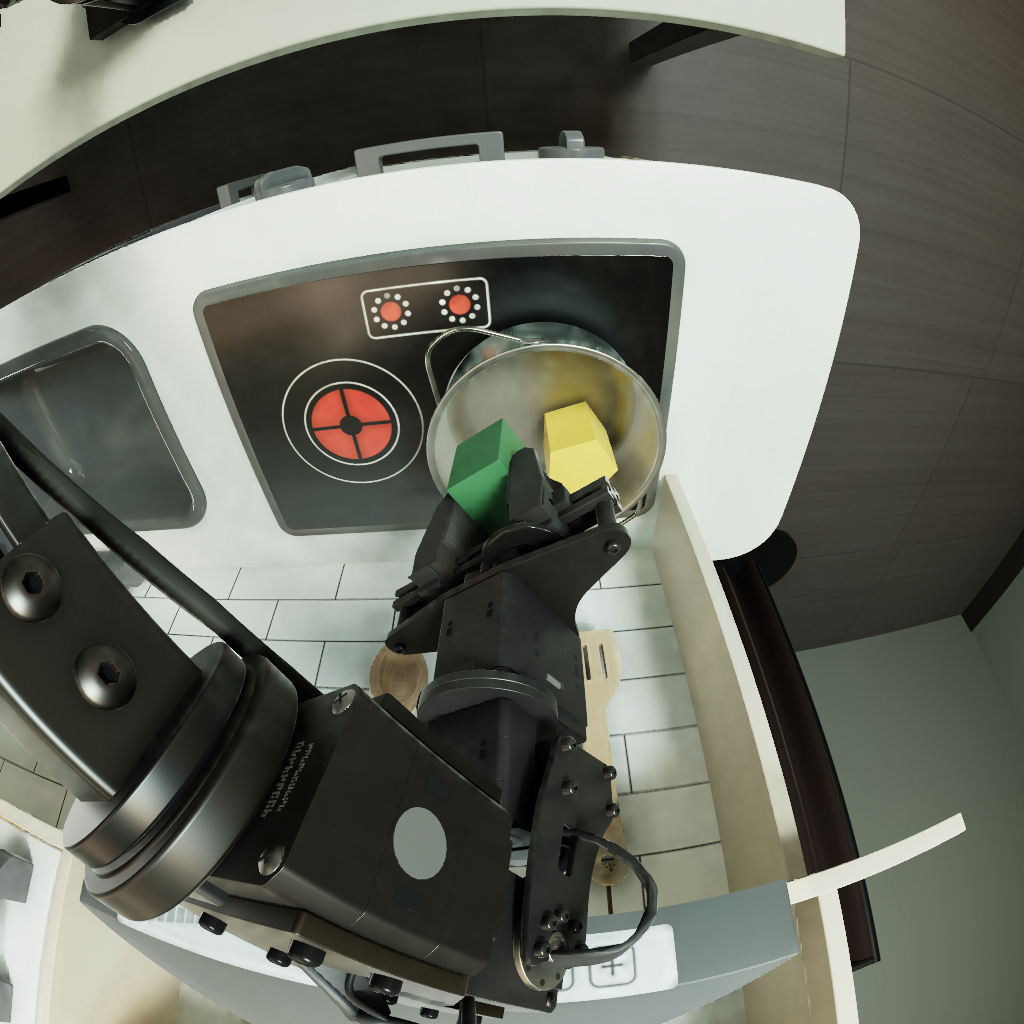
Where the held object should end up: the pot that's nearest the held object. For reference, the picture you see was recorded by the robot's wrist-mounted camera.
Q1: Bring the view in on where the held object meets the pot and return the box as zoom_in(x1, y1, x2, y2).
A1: zoom_in(250, 170, 750, 670)
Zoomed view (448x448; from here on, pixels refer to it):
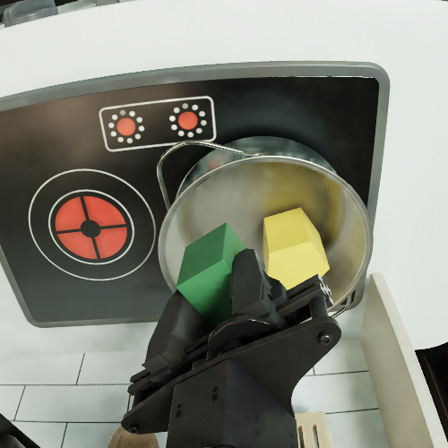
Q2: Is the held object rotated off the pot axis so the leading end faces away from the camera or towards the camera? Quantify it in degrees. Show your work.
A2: If it were straight, the held object would be seen about 37° from end-on
It's seen about 32° from end-on
Its tail end leans 37 - 32 = 5° towards the camera, so its leading end points away from the camera
Final answer: 5° away
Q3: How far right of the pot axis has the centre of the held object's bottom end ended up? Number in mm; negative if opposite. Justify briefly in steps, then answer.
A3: Leading end at [227, 261], pot at [267, 256]
Gap along the axis ≈ 11.9 mm
Pushed straight in, it lands at [227, 248]
Its miss has a component of 39.5 px left
Scale that way ≈ 1.82 px/mm
Offset = 39.5 / 1.82 = 21.7 mm
Final answer: -21.7
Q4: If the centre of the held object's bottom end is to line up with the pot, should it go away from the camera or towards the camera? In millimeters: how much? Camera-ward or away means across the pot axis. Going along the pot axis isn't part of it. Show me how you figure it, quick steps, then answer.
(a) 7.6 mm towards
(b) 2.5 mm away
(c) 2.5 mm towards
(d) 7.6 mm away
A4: Leading end at [227, 261], pot at [267, 256]
Gap along the axis ≈ 11.9 mm
Pushed straight in, it lands at [227, 248]
Its miss has a component of 11.2 px towards the camera
Scale that way ≈ 1.48 px/mm
Offset = 11.2 / 1.48 = 7.6 mm
Final answer: d
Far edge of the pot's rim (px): [270, 329]
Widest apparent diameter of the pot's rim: 205 px
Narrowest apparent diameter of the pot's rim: 165 px
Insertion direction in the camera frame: [-0.03, -0.68, 0.74]
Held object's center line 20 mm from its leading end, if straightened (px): [227, 286]
